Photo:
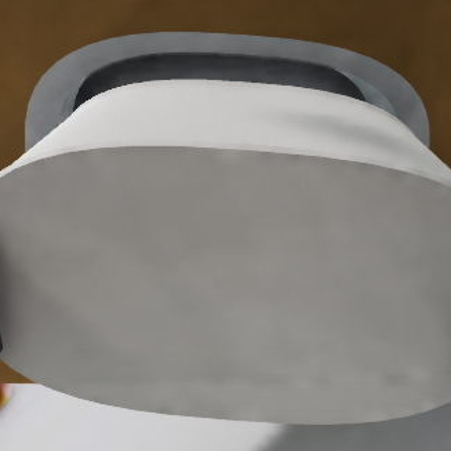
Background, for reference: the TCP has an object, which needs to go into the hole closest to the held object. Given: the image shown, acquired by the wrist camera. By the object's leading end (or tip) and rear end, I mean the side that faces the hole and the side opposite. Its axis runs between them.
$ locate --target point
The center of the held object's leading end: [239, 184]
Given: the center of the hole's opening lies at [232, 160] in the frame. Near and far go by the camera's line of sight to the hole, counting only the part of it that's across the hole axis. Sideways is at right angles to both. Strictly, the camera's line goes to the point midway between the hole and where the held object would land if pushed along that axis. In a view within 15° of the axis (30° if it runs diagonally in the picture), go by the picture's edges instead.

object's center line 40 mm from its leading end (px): [238, 286]
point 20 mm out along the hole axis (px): [242, 186]
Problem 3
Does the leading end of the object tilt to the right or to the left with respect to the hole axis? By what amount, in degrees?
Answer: right, 7°
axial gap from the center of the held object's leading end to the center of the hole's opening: 17.0 mm
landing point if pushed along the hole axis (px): [231, 163]
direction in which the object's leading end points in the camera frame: [0.03, -0.39, 0.92]
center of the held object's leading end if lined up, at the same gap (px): [240, 182]
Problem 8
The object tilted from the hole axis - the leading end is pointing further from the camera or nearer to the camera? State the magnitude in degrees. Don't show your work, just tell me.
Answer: 0°
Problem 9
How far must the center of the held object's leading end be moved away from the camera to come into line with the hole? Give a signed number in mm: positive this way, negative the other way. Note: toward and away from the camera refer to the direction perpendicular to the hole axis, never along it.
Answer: -0.4
